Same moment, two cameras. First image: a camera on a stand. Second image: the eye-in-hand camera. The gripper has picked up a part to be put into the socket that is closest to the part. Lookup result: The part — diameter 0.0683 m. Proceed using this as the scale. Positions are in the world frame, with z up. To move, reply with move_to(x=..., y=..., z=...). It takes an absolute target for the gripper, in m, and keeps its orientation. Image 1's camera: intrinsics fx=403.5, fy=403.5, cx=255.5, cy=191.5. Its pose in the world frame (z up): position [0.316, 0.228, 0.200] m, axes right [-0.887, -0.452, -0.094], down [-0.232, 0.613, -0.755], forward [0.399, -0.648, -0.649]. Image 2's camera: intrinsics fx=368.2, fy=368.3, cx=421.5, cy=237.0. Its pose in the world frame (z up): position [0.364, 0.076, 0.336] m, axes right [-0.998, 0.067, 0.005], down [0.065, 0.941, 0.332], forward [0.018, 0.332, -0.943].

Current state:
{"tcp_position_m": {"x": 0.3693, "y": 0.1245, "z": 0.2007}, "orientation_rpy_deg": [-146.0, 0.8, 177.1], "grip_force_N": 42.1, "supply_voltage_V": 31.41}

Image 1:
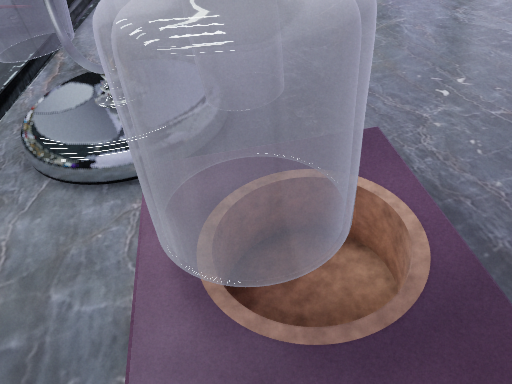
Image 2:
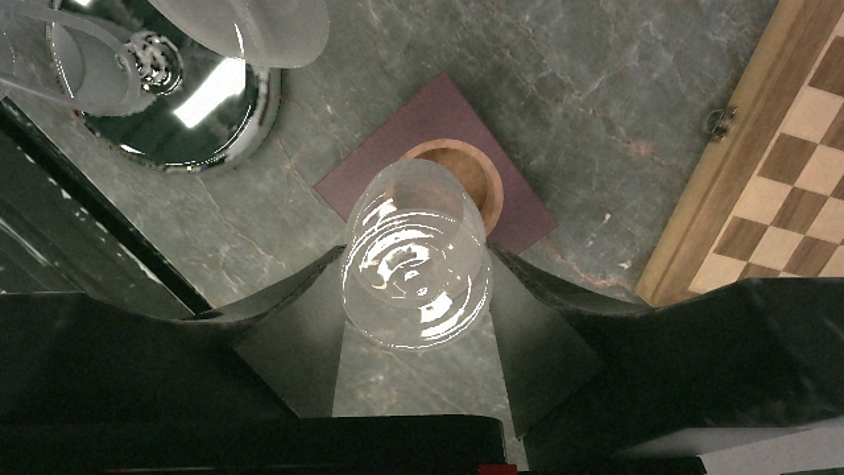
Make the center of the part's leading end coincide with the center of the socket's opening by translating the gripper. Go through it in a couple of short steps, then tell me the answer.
Now at {"x": 0.3693, "y": 0.1245, "z": 0.2007}
Move by {"x": -0.0193, "y": -0.0033, "z": -0.0107}
x: 0.3693 - 0.0193 = 0.3500
y: 0.1245 - 0.0033 = 0.1212
z: 0.2007 - 0.0107 = 0.1900
So: move_to(x=0.3500, y=0.1212, z=0.1900)
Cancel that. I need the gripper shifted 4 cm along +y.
move_to(x=0.3693, y=0.1645, z=0.2007)
